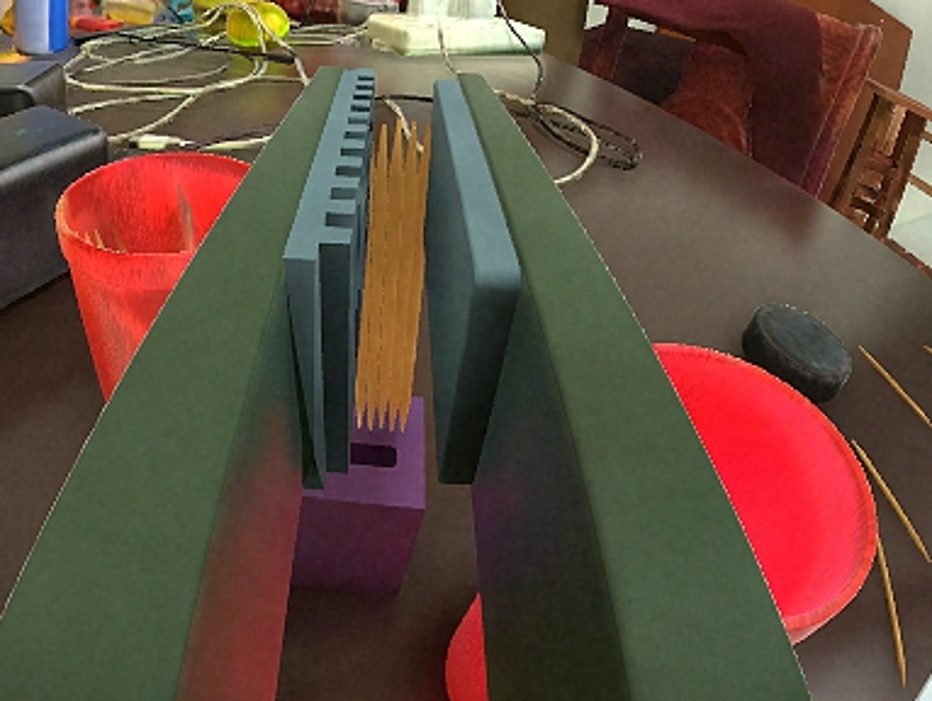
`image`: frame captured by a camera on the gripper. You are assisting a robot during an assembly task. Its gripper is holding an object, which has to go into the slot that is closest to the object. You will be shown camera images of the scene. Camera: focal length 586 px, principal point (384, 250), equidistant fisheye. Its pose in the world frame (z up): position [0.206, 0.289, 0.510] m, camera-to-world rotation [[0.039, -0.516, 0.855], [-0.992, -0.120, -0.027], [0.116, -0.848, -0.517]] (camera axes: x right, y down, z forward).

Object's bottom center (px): (381, 427)
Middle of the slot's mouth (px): (367, 454)
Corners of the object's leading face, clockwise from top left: (358, 421), (403, 423), (403, 434), (358, 432)
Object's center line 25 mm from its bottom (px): (387, 329)
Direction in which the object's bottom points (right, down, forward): [-0.05, 0.84, 0.54]
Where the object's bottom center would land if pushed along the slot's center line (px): (379, 438)
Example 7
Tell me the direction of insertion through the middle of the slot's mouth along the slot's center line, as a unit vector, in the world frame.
[0.00, 0.00, -1.00]
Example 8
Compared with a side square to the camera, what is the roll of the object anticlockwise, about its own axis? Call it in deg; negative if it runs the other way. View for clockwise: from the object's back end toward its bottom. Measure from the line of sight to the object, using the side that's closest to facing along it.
2
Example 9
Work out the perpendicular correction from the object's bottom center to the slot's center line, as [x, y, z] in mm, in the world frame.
[-4.3, 2.0, 0.0]
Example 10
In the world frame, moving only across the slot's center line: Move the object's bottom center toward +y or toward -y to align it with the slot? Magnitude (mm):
+y, 2.0 mm
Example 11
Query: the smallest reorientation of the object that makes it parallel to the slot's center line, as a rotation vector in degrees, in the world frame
[4, 1, 0]
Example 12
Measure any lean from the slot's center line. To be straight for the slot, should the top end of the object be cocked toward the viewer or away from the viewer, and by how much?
Away from the viewer, 2°
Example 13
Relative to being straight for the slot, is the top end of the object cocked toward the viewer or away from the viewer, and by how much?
Toward the viewer, 2°
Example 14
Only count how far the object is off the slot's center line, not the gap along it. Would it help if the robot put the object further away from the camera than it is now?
No
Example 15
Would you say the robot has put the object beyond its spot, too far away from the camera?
Yes
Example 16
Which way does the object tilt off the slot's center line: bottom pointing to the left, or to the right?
Right
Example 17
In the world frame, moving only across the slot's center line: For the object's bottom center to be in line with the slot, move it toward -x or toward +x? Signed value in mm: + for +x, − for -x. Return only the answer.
-4.3
